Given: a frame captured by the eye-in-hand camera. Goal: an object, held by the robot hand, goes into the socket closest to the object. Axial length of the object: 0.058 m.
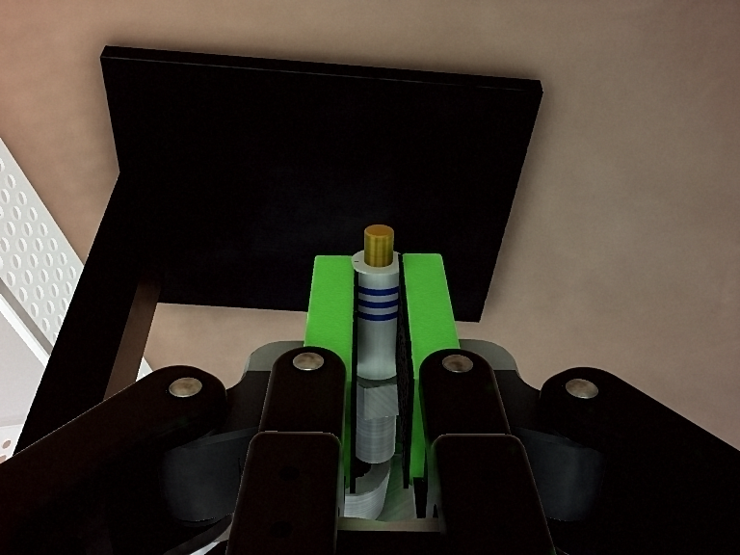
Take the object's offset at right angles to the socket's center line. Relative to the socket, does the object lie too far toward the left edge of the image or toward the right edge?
It lies too far toward the right edge.
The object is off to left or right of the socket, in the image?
Right
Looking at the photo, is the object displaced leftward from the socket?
No
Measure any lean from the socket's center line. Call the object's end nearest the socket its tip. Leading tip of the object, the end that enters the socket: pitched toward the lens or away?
Toward the lens
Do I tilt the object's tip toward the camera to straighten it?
No.
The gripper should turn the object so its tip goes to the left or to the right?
So the tip goes to the left.
